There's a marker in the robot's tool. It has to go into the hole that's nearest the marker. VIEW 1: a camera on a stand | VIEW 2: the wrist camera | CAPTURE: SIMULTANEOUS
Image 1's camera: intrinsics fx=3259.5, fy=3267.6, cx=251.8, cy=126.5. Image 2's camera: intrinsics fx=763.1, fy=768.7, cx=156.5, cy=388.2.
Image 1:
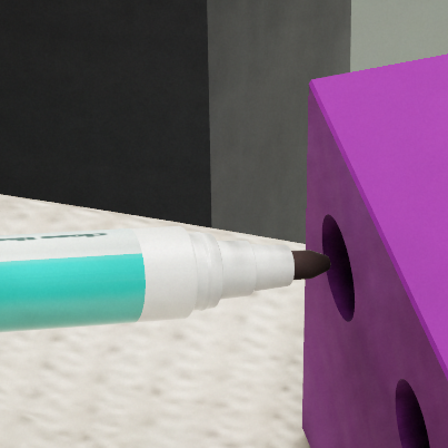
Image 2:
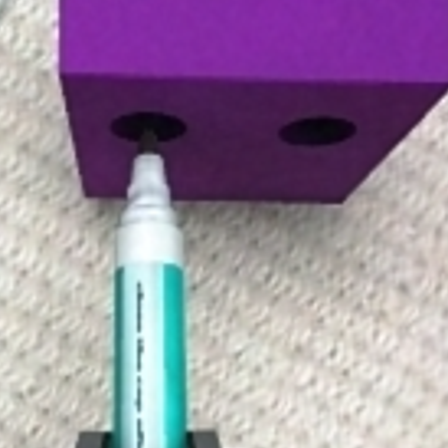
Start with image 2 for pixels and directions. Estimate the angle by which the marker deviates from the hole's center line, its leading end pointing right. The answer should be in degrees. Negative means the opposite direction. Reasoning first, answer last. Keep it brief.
Leading end at (148, 132)
50 mm back along its center line: (149, 333)
If it were straight, that would be at (145, 342)
The difference has a component of 3.7 px right
At about 4.35 px/mm, that's 3.7 / 4.35 = 0.9 mm
Its tail end leans asin(0.9 / 50) = 1° that way, so its leading end points left
Answer: -1

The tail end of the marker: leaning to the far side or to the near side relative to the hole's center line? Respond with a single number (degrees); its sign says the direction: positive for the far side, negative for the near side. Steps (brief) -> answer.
If it were straight, the marker would be seen about 69° from end-on
It's seen about 58° from end-on
Its tail end leans 69 - 58 = 11° to the near side, so its leading end points to the far side
Answer: -11

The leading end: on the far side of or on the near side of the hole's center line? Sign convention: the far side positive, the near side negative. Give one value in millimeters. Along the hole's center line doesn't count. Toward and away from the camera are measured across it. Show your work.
Image 2: leading end at (148, 132), hole at (147, 128)
Image 1: leading end at (329, 263), hole at (338, 268)
Let g be the gap along the axis, d the offset away from image 2's camera, and s the offset to the right in image 2
s ≈ 0.1 mm
In image 2 it looks 0.9 mm out along the axis: 0.93 g + 0.37 d = 0.9
In image 1 it looks -1.2 mm across the axis (down is positive): 0.72 d + 0.7 s = -1.2
Solving: g = 1.7 mm, d = -1.8 mm
Answer: -1.8
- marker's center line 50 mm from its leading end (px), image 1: (51, 280)
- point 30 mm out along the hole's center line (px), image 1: (170, 301)
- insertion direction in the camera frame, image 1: [0.96, -0.18, 0.21]
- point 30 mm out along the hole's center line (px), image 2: (146, 252)
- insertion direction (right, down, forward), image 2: [0.01, -1.00, 0.05]
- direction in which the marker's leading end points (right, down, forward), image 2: [-0.01, -0.97, 0.24]
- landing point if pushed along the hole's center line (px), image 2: (148, 125)
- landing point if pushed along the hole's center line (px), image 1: (338, 261)

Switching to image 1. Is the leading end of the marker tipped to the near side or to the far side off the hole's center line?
far side

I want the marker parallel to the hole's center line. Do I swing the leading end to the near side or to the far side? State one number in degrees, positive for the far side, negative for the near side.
-8
